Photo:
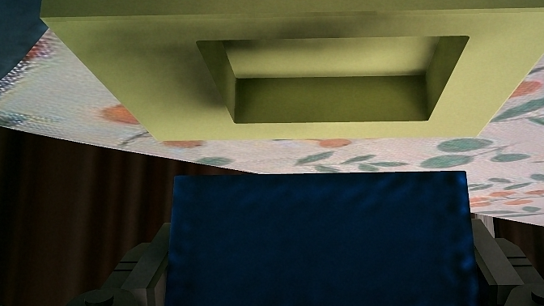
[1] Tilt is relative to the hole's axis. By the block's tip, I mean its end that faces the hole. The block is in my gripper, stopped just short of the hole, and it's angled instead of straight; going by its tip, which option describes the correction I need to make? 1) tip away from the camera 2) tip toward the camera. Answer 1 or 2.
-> 2
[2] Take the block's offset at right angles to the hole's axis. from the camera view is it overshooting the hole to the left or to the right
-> to the left
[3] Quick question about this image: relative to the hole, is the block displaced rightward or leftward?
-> It's displaced leftward.
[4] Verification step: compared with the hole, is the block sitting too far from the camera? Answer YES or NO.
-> NO
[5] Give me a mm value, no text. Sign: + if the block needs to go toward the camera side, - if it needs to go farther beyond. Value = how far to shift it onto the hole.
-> -3.0
